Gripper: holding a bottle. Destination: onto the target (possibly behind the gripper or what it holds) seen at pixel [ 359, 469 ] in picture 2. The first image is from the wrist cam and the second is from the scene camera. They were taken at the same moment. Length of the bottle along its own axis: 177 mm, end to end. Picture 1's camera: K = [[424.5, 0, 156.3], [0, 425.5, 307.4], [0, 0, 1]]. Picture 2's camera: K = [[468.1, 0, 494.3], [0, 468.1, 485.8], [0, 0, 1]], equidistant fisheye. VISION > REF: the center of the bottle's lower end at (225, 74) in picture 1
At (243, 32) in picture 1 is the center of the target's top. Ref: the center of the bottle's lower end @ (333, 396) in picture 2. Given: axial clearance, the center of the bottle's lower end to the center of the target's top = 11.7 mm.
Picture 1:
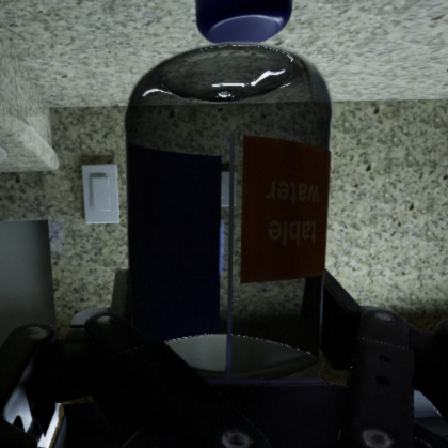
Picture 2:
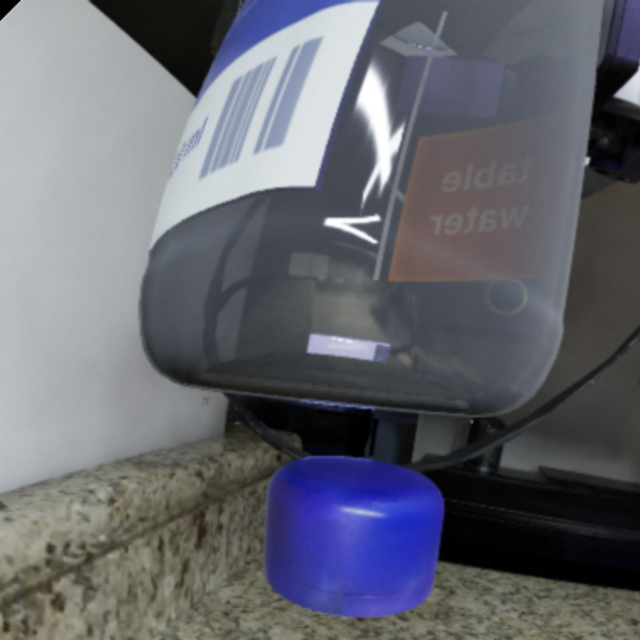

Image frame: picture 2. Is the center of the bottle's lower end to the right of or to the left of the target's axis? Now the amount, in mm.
left, 6 mm
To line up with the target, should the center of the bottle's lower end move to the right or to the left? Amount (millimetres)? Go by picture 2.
right, 6 mm
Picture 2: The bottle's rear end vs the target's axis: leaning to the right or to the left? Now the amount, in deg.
left, 1°
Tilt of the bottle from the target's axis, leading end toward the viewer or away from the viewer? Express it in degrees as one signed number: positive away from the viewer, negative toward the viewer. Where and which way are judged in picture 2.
-1
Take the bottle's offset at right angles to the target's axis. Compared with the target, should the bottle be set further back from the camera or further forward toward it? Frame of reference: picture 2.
Further back
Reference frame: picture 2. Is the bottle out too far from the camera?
No
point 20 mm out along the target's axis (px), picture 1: (243, 98)
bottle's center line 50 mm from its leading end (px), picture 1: (223, 225)
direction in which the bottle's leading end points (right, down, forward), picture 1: [-0.01, -0.99, -0.17]
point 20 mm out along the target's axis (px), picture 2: (377, 350)
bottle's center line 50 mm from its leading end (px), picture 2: (389, 118)
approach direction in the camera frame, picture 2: [-0.18, 0.96, 0.20]
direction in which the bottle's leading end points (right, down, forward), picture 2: [-0.15, 0.97, 0.19]
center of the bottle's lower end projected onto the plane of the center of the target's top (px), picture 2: (324, 467)
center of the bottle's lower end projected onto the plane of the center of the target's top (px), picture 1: (225, 36)
